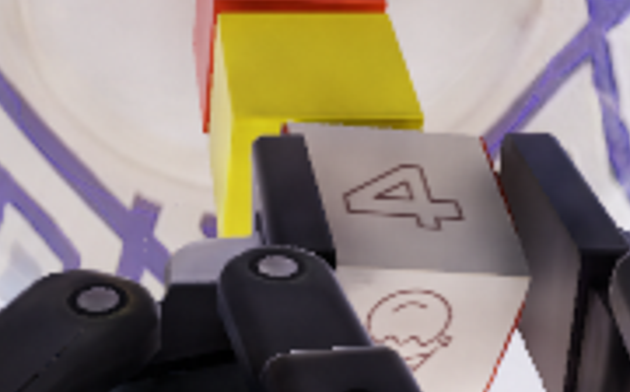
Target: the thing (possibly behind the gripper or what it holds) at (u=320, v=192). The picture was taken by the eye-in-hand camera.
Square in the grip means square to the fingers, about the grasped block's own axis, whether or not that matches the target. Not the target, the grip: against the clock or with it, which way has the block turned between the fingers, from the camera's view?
with
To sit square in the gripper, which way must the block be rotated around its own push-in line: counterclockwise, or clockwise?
It must be rotated counterclockwise, by 7 degrees.
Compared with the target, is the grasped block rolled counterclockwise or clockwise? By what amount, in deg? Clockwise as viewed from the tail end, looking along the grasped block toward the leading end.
Clockwise, 5°
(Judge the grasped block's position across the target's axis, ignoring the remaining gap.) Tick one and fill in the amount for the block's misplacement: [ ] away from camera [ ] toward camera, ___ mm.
Toward camera, 3.5 mm
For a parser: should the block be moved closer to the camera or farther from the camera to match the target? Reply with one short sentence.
It should be moved farther from the camera.
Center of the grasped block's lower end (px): [361, 200]
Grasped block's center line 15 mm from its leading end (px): [379, 271]
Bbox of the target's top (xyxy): [222, 117, 426, 260]
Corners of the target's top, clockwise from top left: [232, 119], [426, 117], [399, 257], [222, 260]
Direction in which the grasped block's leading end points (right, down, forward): [-0.04, -0.63, 0.78]
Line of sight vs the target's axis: 43°
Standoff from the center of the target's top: 7.6 mm
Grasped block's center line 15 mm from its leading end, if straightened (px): [380, 272]
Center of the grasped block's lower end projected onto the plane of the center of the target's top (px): [353, 167]
